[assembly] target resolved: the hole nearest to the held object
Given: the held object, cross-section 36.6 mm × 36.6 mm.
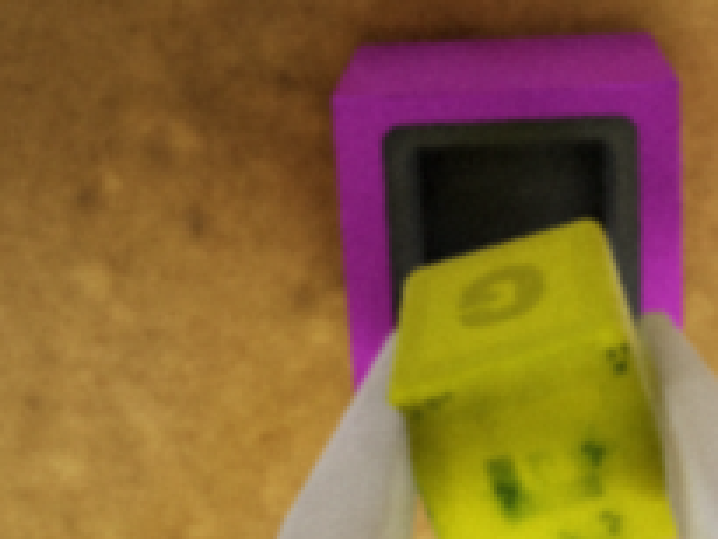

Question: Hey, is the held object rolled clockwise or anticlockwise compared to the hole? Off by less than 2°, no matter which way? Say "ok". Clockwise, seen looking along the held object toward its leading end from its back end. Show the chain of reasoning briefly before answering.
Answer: Across its leading end, its midline runs from [436, 353] to [624, 298]
Matched to the hole, that would run from [431, 331] to [627, 321]
So it's rolled about 15° anticlockwise
Answer: Anticlockwise
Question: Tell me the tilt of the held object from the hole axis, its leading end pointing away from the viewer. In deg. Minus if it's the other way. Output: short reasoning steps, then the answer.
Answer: If it were straight, the held object would be seen about 32° from end-on
It's seen about 33° from end-on
Its back end leans 33 - 32 = 1° away from the viewer, so its leading end points toward the viewer
Answer: -1
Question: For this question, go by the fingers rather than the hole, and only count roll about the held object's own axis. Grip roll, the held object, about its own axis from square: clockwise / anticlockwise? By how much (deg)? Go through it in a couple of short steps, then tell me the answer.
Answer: Across its leading end, its midline runs from [436, 353] to [624, 298]
Square in the fingers, that would run from [431, 333] to [627, 318]
So it's rolled about 14° anticlockwise
Answer: 14° anticlockwise
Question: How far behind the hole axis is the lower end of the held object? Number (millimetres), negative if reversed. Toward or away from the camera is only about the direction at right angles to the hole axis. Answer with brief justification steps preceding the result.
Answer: Leading end at [529, 326], hole at [514, 239]
Gap along the axis ≈ 19.4 mm
Pushed straight in, it lands at [526, 272]
Its miss has a component of 32.9 px away from the viewer
Scale that way ≈ 4.61 px/mm
Offset = 32.9 / 4.61 = 7.1 mm
Answer: 7.1
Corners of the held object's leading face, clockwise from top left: [404, 268], [596, 211], [650, 381], [466, 435]
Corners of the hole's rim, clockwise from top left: [405, 147], [615, 137], [619, 328], [417, 338]
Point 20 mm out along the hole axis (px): [517, 292]
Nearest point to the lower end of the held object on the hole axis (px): [517, 290]
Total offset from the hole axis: 7.4 mm
